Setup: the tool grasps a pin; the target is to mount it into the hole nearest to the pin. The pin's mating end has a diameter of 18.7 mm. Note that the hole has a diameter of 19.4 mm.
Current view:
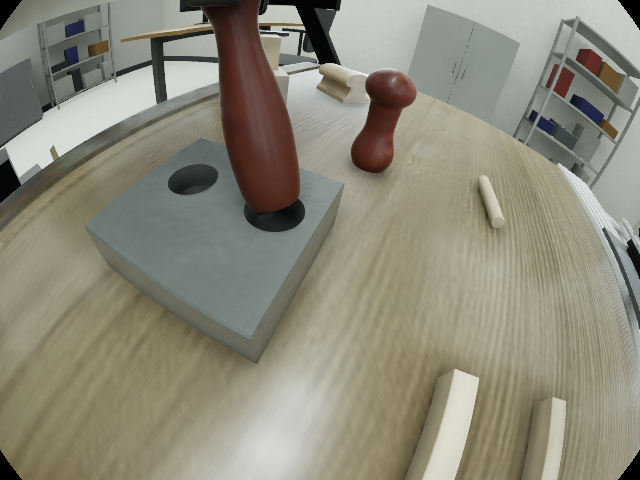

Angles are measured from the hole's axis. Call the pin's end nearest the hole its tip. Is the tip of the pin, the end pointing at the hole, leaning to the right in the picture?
Yes
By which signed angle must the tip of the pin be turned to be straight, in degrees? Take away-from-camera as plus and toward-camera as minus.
+11°
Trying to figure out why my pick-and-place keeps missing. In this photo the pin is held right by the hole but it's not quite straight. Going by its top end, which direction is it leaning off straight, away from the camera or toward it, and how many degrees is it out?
Away from the camera, 11°
